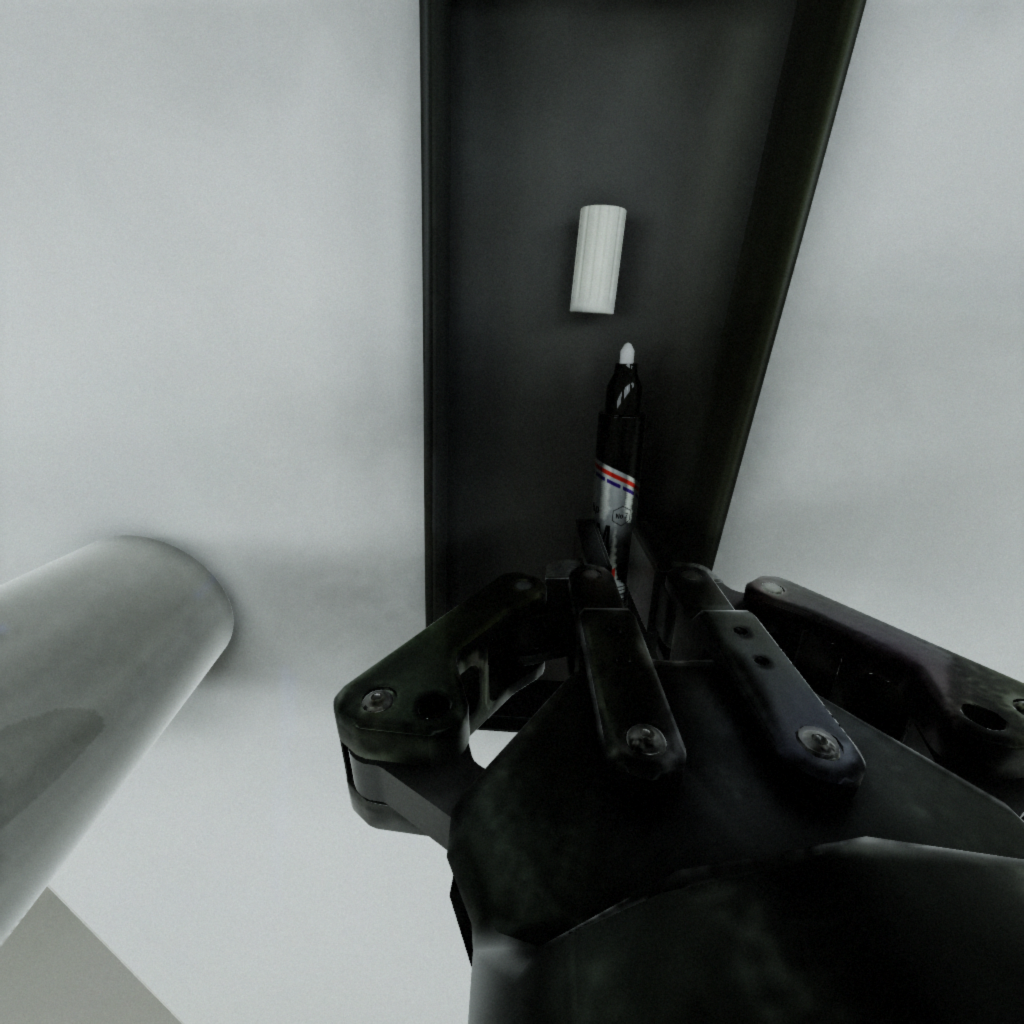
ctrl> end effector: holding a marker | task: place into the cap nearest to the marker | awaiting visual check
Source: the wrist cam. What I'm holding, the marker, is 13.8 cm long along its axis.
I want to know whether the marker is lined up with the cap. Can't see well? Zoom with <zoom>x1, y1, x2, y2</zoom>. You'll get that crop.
<zoom>580, 300, 760, 480</zoom>
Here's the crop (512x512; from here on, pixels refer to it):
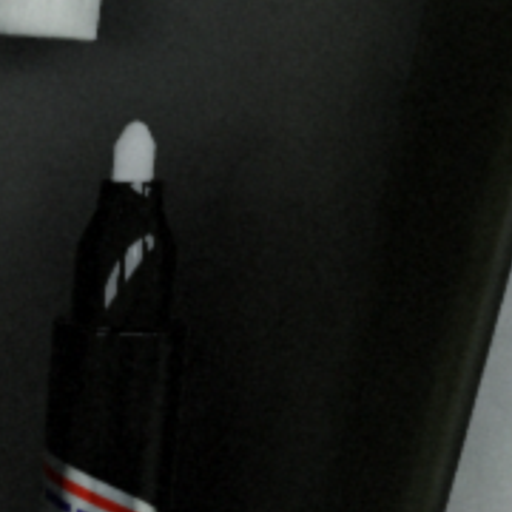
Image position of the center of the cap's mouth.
(32, 36)
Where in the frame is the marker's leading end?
(137, 120)
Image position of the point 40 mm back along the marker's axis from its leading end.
(106, 483)
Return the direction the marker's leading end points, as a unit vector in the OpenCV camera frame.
[0.00, -0.93, -0.36]
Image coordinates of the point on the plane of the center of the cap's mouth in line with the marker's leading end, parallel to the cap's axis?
(148, 44)
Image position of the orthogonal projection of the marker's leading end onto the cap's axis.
(24, 108)
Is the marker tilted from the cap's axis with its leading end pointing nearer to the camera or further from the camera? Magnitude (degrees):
further, 2 degrees
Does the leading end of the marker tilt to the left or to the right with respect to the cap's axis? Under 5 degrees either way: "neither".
neither
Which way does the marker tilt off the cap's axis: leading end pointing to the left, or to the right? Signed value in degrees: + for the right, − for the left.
-4
